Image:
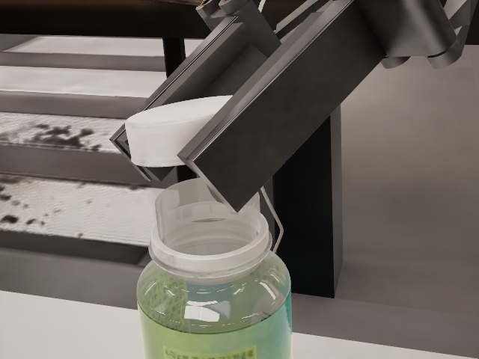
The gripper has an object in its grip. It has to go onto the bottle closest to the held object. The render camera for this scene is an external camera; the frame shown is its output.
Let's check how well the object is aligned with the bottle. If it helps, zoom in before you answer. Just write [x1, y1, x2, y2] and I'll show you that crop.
[70, 70, 310, 310]
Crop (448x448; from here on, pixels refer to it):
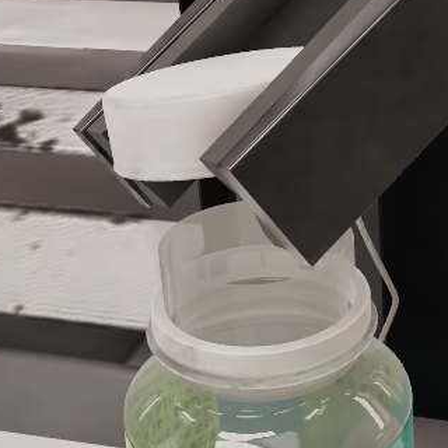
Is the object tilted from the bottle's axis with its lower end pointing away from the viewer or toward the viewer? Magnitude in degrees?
toward, 10°
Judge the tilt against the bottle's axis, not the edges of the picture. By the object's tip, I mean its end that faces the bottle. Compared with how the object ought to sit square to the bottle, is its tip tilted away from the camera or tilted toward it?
Toward it
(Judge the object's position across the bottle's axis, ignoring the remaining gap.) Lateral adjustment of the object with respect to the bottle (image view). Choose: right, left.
Right
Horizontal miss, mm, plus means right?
-2.5 mm
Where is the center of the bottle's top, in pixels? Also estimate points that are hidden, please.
(256, 240)
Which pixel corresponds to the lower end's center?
(233, 145)
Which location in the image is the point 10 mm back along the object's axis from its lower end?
(222, 87)
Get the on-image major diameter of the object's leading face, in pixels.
241 px
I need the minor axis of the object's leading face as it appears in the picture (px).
51 px
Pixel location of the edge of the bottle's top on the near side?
(260, 289)
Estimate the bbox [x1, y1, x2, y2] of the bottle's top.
[158, 199, 354, 289]
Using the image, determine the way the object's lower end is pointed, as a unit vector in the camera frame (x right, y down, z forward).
[0.16, 0.95, 0.27]
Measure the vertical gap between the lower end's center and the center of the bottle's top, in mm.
19.1 mm
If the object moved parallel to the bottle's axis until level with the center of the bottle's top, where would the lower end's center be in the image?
(242, 246)
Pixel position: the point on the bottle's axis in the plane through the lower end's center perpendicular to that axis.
(248, 141)
